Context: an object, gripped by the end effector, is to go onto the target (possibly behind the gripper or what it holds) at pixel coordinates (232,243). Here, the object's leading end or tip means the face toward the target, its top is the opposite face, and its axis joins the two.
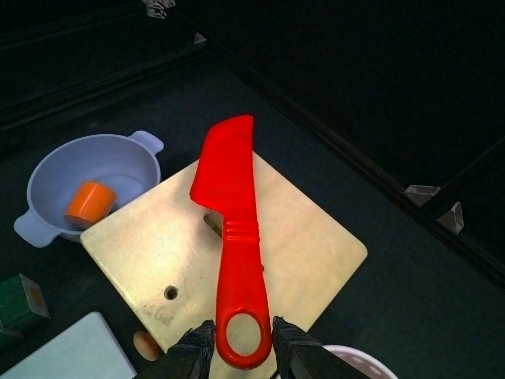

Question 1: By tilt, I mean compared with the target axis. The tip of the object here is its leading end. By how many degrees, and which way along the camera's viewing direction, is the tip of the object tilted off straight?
11° toward the camera
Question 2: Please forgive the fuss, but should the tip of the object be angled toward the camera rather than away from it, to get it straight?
No
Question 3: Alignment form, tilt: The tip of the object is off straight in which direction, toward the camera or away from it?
The tip is off straight by 11° toward the camera.
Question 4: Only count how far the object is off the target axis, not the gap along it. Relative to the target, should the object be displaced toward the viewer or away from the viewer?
Toward the viewer
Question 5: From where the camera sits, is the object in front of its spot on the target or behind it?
behind
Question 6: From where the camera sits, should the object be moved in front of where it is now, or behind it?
in front
